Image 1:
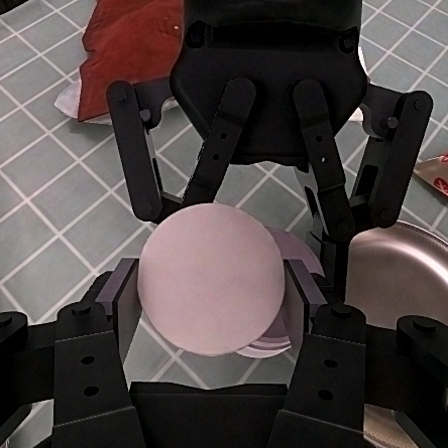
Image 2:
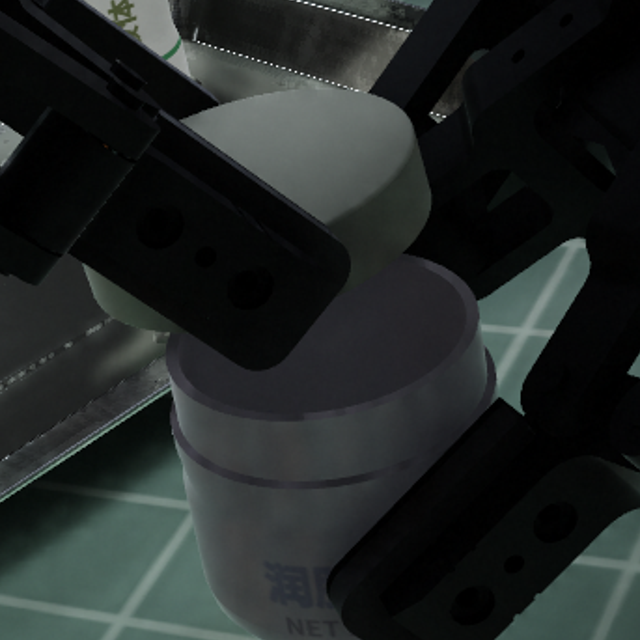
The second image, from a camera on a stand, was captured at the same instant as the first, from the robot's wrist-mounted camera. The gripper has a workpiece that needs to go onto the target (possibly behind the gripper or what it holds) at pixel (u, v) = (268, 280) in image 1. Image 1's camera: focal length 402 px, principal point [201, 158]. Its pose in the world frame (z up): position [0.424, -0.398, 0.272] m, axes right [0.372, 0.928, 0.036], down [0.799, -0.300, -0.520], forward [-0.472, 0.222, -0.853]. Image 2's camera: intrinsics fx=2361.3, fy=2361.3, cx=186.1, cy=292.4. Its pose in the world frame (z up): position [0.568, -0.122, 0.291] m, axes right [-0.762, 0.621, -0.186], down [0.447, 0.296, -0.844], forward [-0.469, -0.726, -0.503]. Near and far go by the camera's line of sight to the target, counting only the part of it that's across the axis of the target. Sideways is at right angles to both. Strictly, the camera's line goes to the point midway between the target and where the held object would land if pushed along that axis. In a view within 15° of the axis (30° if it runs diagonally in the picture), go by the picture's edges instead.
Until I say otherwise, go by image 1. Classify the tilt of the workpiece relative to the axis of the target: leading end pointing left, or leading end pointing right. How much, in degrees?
Right, 1°

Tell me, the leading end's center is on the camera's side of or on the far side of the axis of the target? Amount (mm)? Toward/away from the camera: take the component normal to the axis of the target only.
Camera's side, 10.8 mm
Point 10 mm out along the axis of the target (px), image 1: [273, 273]
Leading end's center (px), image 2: [260, 237]

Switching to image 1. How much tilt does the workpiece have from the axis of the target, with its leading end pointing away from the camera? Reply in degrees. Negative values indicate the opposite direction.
6

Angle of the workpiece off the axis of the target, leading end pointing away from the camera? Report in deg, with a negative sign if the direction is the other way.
6
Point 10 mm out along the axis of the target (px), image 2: [308, 270]
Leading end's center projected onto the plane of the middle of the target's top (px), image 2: [264, 262]
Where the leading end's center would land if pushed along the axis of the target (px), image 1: [210, 281]
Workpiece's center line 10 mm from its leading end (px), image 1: [210, 273]
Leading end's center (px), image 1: [211, 278]
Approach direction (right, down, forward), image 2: [0.19, 0.84, 0.50]
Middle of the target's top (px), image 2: [320, 329]
